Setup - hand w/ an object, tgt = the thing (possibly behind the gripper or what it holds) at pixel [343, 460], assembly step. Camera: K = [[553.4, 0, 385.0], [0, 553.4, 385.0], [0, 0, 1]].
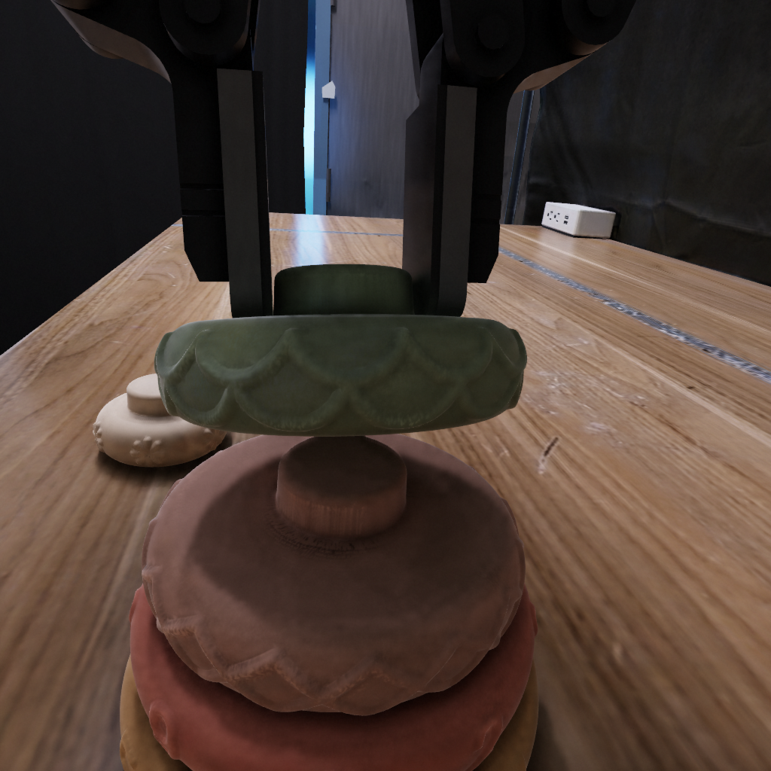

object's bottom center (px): (346,411)
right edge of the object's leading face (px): (506,408)
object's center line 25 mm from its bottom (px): (343,279)
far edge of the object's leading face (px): (349,394)
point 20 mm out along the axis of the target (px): (347,367)
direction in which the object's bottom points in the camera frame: [0.01, 1.00, 0.09]
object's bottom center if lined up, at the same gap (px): (345,411)
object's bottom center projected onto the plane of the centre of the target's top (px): (343,460)
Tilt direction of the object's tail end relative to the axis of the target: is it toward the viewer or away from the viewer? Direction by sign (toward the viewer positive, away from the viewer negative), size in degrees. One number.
-18
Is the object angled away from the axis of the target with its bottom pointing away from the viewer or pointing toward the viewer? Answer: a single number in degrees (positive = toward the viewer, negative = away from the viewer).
+18
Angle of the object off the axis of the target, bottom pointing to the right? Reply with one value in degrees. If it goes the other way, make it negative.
+3
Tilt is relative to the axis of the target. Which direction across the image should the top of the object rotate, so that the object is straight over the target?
Right
